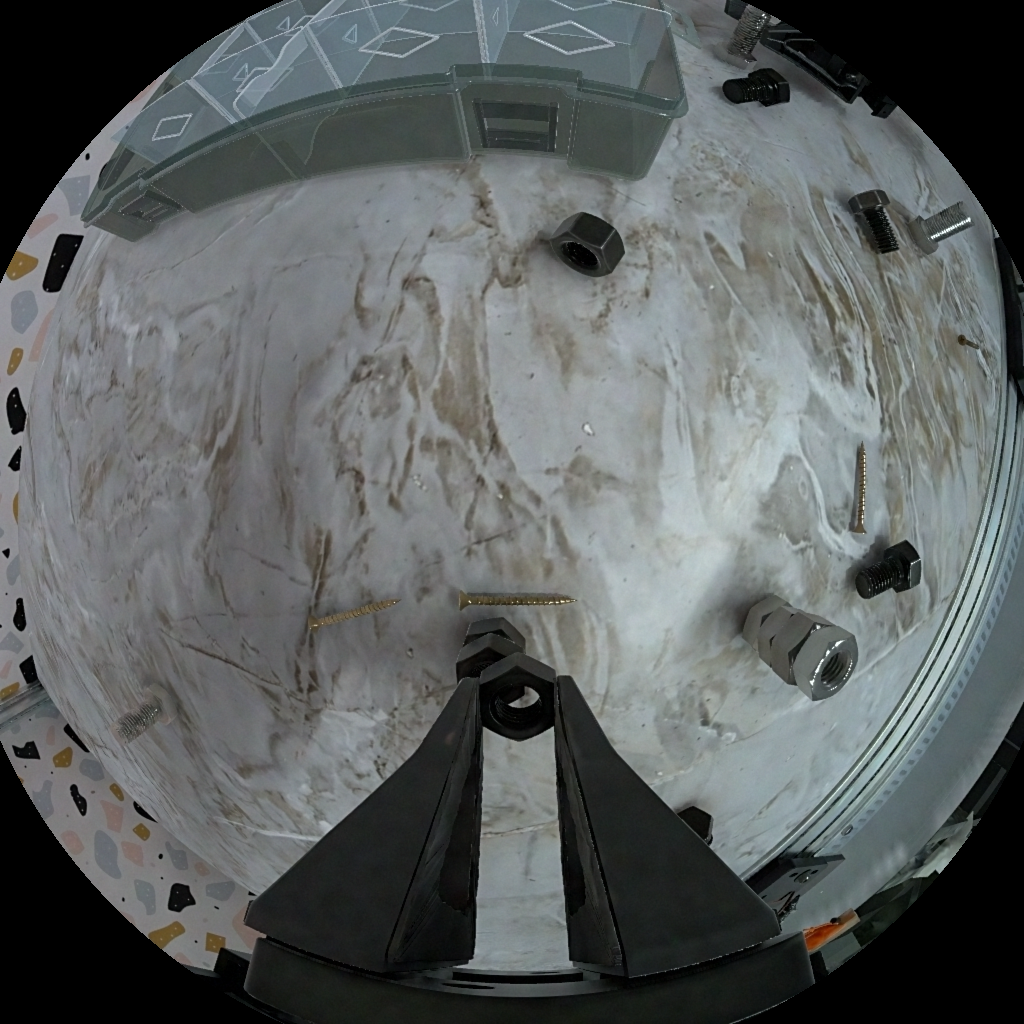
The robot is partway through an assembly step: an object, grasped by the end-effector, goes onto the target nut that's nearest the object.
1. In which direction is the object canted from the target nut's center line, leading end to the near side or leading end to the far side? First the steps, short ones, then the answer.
Leading end at [519, 687]
10 mm back along its center line: [518, 704]
If it were straight, that would be at [518, 707]
The difference has a component of 3.4 px to the near side
At about 2.93 px/mm, that's 3.4 / 2.93 = 1.2 mm
Its tail end leans asin(1.2 / 10) = 7° that way, so its leading end points to the far side
Final answer: Far side
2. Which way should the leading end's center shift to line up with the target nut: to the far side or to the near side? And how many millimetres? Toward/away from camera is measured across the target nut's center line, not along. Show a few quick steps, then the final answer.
Leading end at [519, 687], target nut at [490, 681]
Gap along the axis ≈ 5.8 mm
Pushed straight on, it lands at [519, 677]
Its miss has a component of 7.0 px to the near side
Scale that way ≈ 2.71 px/mm
Offset = 7.0 / 2.71 = 2.6 mm
Final answer: Far side, 2.6 mm
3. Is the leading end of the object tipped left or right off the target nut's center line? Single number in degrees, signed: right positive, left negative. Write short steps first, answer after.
Leading end at [519, 687]
10 mm back along its center line: [518, 704]
If it were straight, that would be at [518, 707]
The difference has a component of 0.5 px left
At about 3.78 px/mm, that's 0.5 / 3.78 = 0.1 mm
Its tail end leans asin(0.1 / 10) = 1° that way, so its leading end points right
Final answer: 1
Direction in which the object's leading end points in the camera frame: [0.04, -0.01, 1.00]
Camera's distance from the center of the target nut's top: 12.1 cm
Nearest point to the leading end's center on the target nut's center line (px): [488, 692]
